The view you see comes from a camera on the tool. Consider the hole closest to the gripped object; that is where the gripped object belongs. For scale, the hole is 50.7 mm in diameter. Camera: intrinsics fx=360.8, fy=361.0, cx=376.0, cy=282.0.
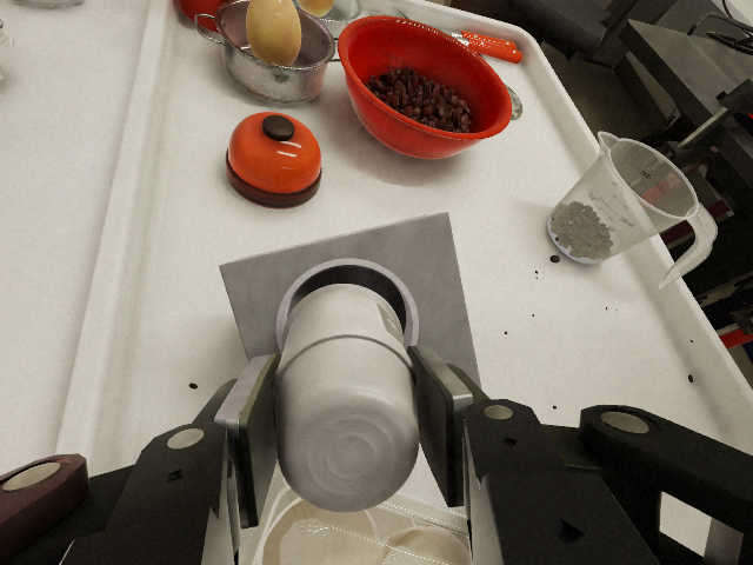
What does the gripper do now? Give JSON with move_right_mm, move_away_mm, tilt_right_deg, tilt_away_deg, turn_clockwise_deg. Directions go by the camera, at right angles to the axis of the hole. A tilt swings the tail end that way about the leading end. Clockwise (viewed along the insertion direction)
{"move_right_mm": 2.7, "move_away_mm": -4.3, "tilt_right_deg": 0, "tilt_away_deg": 0, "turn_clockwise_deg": 0}
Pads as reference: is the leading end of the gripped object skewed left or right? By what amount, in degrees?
0°
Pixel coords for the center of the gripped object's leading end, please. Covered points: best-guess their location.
[343, 341]
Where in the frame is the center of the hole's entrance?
[349, 329]
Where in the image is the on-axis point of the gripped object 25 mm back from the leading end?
[344, 366]
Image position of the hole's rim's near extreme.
[342, 265]
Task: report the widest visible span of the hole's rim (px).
131
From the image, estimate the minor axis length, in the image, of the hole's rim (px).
125
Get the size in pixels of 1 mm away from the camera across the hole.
2.5
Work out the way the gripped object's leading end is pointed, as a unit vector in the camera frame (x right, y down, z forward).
[-0.11, -0.16, 0.98]
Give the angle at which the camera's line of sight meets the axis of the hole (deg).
16
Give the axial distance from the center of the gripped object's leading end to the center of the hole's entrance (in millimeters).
0.9
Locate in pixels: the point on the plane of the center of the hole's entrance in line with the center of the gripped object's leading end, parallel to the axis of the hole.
[343, 340]
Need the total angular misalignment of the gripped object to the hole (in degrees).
0
